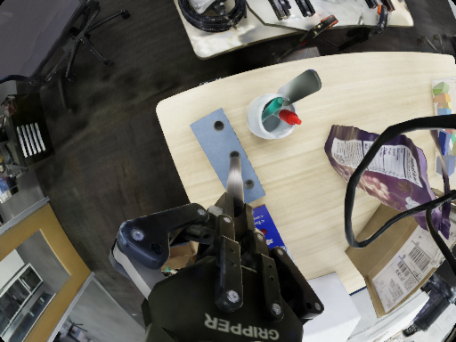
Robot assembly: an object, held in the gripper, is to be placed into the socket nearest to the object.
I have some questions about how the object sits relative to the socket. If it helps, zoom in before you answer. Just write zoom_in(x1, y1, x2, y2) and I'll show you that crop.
zoom_in(190, 120, 290, 220)
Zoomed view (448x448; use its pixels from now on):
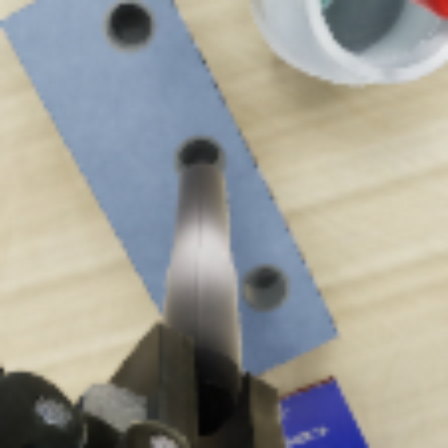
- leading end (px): (202, 184)
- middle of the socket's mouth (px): (200, 161)
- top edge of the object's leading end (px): (202, 161)
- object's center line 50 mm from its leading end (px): (201, 252)
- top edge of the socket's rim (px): (200, 139)
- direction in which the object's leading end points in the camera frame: [0.04, -0.40, 0.92]
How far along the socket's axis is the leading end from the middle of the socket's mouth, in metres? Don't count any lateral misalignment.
Hard to tell when looking along the axis: probably 0.026 to 0.057 m. A look from the side would settle it.
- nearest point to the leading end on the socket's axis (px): (202, 184)
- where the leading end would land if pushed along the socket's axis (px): (199, 161)
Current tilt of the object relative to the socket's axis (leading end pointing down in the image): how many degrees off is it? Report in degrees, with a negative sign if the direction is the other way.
-6.6
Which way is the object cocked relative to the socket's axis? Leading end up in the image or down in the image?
up
